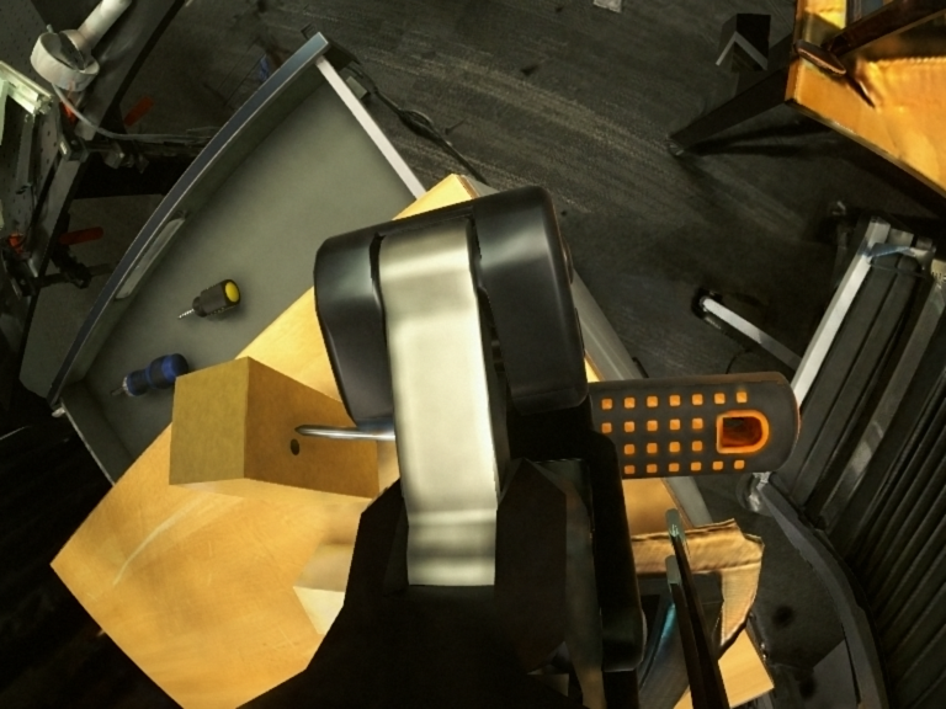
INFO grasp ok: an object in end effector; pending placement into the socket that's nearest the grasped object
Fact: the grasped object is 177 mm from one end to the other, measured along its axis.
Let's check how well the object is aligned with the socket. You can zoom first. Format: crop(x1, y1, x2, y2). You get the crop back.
crop(260, 360, 390, 490)
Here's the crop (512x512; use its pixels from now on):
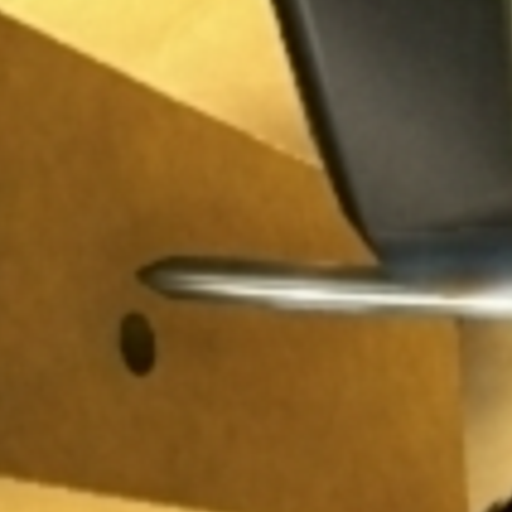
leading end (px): (141, 276)
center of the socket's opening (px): (137, 343)
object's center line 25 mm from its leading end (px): (335, 280)
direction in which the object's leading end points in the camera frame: [-0.93, 0.07, 0.36]
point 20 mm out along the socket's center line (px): (299, 318)
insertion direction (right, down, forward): [-0.95, 0.21, 0.23]
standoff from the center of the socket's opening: 1.5 mm
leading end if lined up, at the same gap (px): (149, 342)
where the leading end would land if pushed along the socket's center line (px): (129, 278)
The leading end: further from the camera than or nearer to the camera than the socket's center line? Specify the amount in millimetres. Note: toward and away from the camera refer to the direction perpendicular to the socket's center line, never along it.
further, 0.6 mm
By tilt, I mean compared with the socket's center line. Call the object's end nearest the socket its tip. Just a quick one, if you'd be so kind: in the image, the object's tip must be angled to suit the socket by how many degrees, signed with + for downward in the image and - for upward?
+9°
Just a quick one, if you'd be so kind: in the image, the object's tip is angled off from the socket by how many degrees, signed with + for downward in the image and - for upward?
-9°
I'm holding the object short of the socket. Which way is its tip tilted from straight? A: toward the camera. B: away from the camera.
B
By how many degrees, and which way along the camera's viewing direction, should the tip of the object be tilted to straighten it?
7° toward the camera
